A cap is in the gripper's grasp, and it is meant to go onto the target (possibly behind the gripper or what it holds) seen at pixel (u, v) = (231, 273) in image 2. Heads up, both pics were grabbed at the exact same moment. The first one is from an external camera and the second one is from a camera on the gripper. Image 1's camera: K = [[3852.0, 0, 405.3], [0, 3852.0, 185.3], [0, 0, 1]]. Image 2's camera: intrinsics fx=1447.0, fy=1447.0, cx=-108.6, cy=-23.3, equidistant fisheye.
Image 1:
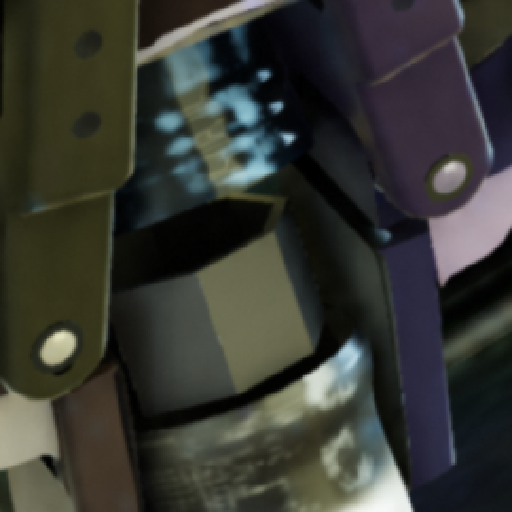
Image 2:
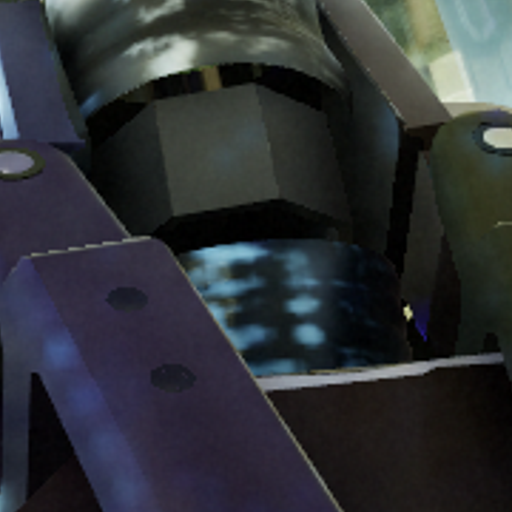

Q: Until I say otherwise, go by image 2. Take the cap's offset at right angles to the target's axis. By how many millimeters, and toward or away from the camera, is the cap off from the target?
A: 3.4 mm toward the camera.

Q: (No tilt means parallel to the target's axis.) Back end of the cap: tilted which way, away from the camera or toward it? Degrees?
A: Away from the camera, 10°

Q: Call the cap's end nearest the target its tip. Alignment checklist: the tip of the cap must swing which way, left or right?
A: left

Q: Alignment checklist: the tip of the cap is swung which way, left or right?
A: right
